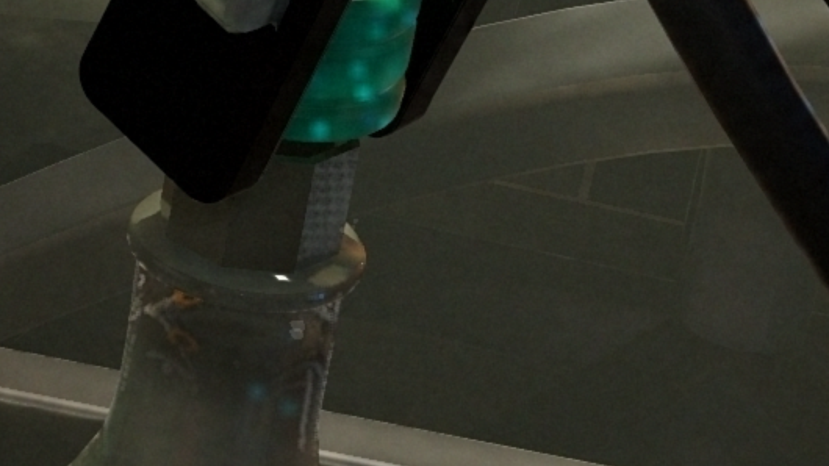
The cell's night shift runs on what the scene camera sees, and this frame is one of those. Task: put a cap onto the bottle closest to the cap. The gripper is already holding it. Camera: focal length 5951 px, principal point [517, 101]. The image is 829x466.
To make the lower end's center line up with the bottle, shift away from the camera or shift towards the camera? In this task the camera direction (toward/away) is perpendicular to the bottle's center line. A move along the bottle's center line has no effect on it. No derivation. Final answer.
away
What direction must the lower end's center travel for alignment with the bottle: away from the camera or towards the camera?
away
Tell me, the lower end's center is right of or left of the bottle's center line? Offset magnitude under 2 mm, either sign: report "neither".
neither
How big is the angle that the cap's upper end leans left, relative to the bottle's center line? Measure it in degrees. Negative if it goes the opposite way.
-1.1
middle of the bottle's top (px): [269, 119]
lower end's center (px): [282, 87]
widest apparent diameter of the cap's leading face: 237 px
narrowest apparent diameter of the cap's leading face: 105 px
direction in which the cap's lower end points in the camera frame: [-0.20, 0.88, 0.44]
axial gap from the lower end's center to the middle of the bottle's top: 6 mm
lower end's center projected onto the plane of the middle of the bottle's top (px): [273, 134]
